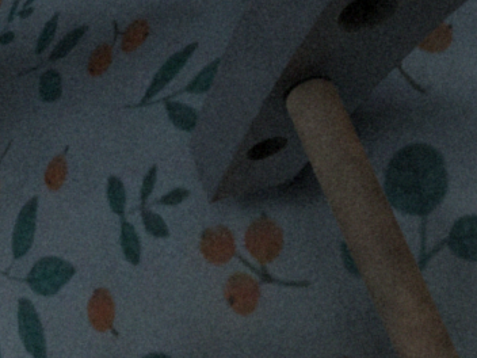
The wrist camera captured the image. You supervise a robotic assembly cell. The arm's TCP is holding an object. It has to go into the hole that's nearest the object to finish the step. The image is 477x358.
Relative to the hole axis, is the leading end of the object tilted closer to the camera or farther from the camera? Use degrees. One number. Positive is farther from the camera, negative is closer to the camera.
1
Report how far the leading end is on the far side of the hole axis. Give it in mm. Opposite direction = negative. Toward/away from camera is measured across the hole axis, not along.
-4.9
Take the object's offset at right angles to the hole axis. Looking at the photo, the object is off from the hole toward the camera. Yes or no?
Yes
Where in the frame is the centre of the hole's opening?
[306, 91]
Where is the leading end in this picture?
[306, 87]
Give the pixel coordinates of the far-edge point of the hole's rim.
[311, 101]
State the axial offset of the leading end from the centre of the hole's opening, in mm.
1.1
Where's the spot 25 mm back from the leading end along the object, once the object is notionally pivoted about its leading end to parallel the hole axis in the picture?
[334, 153]
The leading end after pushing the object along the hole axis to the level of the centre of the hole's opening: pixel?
[304, 84]
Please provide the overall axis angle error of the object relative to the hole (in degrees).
1
